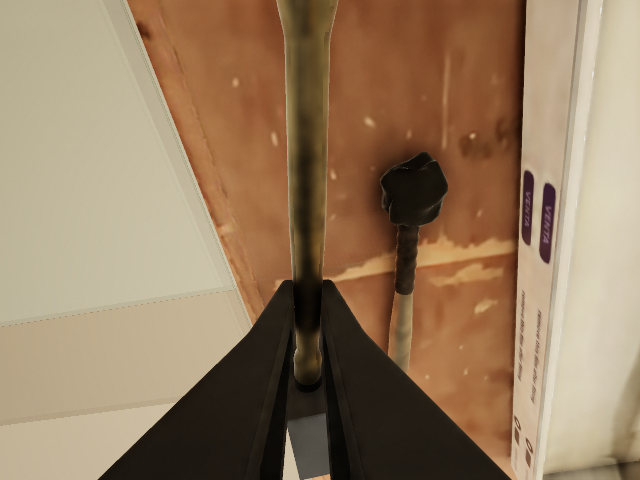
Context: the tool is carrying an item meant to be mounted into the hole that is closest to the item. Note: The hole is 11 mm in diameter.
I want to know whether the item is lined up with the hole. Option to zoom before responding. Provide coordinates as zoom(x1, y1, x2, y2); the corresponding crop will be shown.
zoom(240, 290, 350, 400)
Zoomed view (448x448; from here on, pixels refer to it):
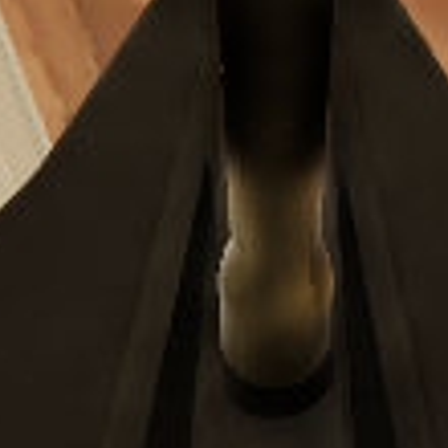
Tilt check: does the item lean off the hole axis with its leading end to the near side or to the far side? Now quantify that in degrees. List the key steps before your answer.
If it were straight, the item would be seen about 39° from end-on
It's seen about 36° from end-on
Its back end leans 39 - 36 = 3° to the near side, so its leading end points to the far side
=> 3° to the far side
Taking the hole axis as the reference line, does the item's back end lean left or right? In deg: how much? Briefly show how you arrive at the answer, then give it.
Leading end at (275, 343)
30 mm back along its center line: (275, 107)
If it were straight, that would be at (234, 95)
The difference has a component of 38.1 px right
At about 12.46 px/mm, that's 38.1 / 12.46 = 3.1 mm
Its back end leans asin(3.1 / 30) = 6° that way, so its leading end points left
=> 6° right
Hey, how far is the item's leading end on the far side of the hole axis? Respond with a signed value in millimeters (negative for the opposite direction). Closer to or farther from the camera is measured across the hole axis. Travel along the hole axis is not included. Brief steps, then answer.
Leading end at (275, 343), hole at (278, 365)
Gap along the axis ≈ 2.7 mm
Pushed straight in, it lands at (278, 362)
Its miss has a component of 3.4 px to the far side
Scale that way ≈ 9.11 px/mm
Offset = 3.4 / 9.11 = 0.4 mm
=> 0.4
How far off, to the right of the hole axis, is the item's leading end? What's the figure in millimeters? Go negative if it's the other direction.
0.1
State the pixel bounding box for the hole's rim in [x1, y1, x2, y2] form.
[218, 316, 337, 419]
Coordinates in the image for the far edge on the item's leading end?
(268, 297)
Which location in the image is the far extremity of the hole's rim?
(270, 317)
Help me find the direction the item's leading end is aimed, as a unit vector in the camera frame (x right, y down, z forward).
[-0.02, 0.84, 0.54]
